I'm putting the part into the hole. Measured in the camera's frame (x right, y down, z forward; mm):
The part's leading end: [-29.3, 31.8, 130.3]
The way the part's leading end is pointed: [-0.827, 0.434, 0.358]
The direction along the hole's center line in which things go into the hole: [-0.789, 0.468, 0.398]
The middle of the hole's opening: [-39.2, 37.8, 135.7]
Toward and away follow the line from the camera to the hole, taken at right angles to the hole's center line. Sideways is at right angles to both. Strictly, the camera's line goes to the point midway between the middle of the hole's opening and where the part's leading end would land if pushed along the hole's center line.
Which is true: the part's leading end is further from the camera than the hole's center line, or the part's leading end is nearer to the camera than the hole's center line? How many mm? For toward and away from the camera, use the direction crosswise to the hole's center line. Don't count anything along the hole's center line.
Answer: Nearer, 0.3 mm
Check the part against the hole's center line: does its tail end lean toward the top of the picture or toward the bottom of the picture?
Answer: Down
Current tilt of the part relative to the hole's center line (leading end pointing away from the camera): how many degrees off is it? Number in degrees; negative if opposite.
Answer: -3
